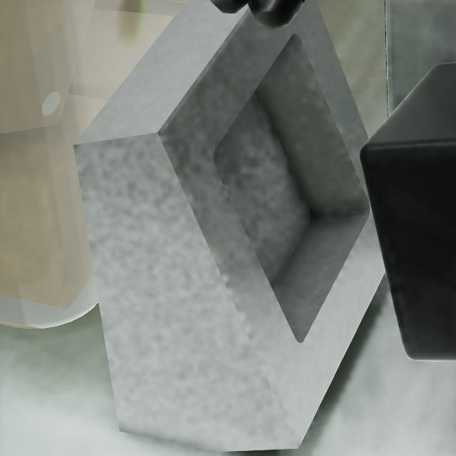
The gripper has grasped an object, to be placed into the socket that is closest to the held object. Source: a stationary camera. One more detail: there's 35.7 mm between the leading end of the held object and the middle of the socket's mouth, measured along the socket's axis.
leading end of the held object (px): [417, 208]
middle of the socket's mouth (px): [298, 185]
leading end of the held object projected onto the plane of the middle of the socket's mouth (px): [315, 220]
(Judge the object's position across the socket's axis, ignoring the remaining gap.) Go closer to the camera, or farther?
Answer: Closer.
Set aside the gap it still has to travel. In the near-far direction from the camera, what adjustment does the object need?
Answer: Move it nearer the camera.
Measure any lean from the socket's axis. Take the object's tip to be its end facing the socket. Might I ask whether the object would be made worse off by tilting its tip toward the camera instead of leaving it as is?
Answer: Yes
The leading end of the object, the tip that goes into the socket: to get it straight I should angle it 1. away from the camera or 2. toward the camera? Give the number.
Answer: 1
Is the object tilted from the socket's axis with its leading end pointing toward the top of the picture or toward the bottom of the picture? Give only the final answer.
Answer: up
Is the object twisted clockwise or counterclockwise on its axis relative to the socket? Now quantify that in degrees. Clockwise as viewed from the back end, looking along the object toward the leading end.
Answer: 10 deg clockwise
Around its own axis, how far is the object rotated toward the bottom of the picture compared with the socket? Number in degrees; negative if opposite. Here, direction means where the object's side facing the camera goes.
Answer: -10
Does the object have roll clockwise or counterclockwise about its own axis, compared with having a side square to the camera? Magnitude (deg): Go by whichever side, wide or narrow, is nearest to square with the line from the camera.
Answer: 23 deg counterclockwise
